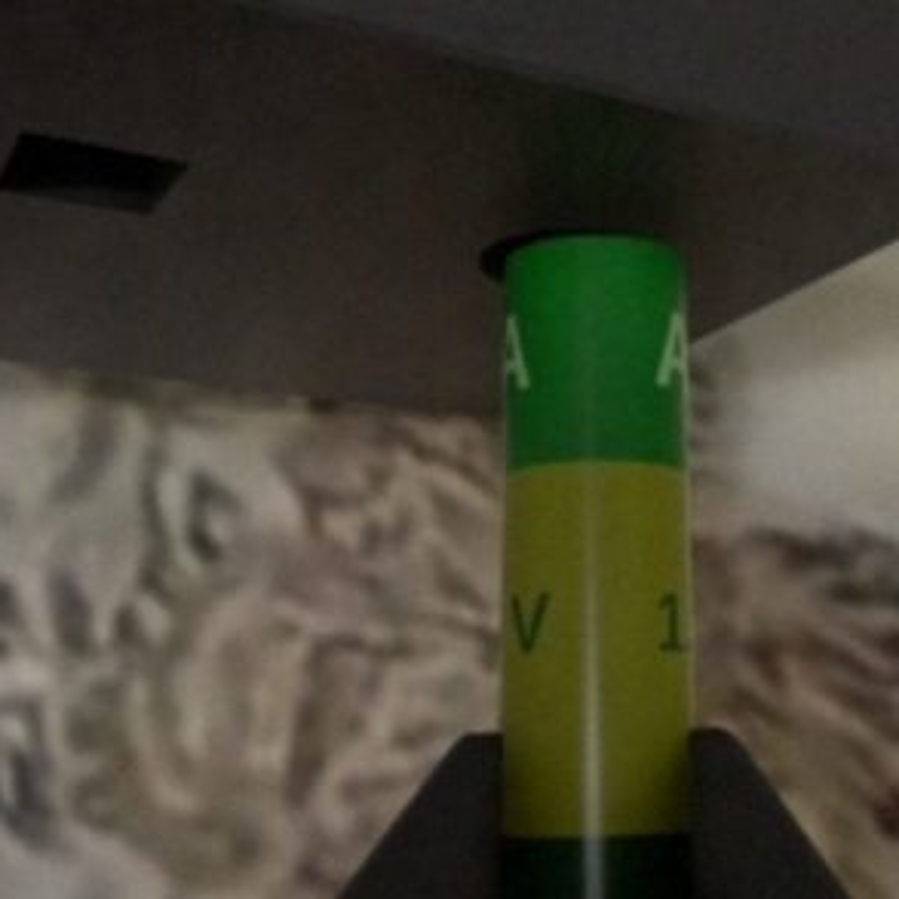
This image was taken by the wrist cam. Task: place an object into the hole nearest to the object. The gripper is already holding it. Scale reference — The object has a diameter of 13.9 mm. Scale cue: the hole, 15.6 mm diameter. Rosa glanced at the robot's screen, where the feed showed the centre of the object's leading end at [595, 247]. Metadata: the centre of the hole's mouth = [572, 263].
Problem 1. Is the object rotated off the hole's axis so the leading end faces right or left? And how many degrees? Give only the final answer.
0.3° right
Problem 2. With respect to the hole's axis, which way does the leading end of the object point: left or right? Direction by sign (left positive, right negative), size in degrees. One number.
-0.3
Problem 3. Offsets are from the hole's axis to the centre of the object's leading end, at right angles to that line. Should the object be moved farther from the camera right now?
Yes
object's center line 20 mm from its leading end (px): [595, 501]
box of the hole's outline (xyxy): [477, 229, 665, 294]
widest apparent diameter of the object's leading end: 178 px
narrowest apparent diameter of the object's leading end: 58 px
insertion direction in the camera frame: [-0.03, -0.94, 0.34]
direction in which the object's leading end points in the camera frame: [-0.02, -0.95, 0.31]
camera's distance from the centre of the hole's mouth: 13.0 cm
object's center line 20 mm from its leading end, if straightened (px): [597, 499]
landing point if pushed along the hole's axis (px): [595, 227]
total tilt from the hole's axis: 1.9°
